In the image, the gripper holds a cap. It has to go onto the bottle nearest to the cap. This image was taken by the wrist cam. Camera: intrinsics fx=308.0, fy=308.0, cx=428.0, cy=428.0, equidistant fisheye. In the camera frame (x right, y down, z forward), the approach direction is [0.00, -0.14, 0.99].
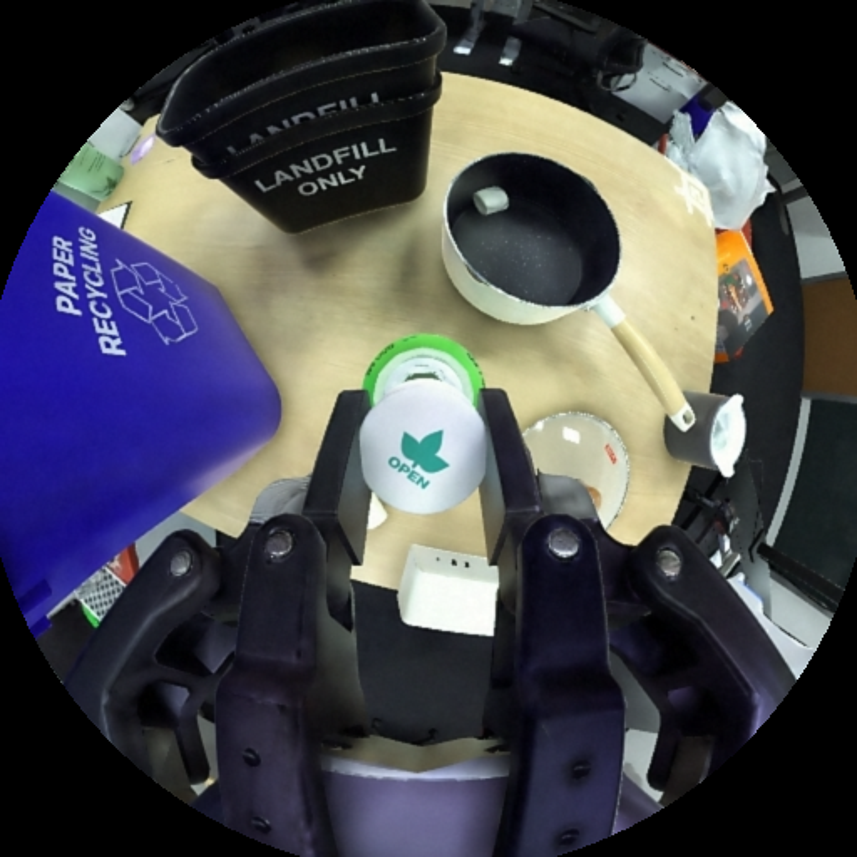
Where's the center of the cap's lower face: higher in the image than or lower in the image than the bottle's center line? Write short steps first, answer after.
Leading end at (424, 432), bottle at (422, 401)
Gap along the axis ≈ 18.2 mm
Pushed straight on, it lands at (425, 423)
Its miss has a component of 22.8 px down in the image
Scale that way ≈ 2.97 px/mm
Offset = 22.8 / 2.97 = 7.7 mm
So: lower
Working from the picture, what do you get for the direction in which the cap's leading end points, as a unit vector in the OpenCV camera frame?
[0.01, -0.21, 0.98]
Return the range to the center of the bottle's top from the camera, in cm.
10.3 cm
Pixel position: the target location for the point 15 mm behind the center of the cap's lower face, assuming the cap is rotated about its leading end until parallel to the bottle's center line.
(424, 442)
